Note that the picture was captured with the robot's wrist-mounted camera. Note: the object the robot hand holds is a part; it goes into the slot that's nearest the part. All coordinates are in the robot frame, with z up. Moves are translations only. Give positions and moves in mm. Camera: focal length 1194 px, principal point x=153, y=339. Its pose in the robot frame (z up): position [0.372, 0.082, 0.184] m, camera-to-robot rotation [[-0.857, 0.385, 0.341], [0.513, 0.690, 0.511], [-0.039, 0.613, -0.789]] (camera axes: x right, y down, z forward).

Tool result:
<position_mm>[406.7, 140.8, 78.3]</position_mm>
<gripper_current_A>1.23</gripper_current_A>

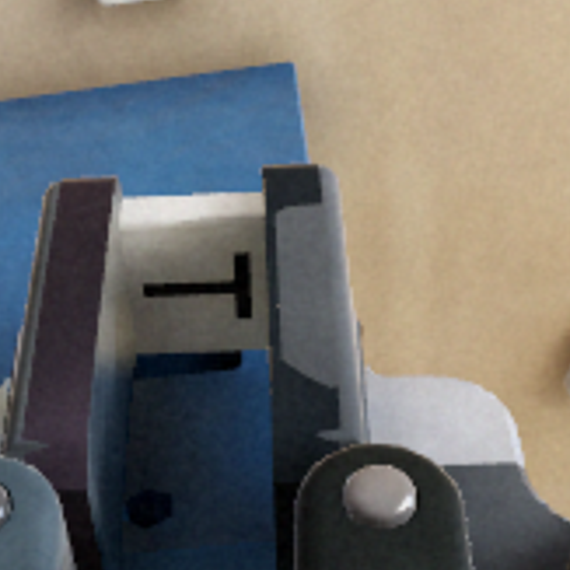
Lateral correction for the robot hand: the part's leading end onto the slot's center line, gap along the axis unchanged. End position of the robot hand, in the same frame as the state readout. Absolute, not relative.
[412.4, 138.5, 75.3]
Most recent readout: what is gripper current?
1.23 A
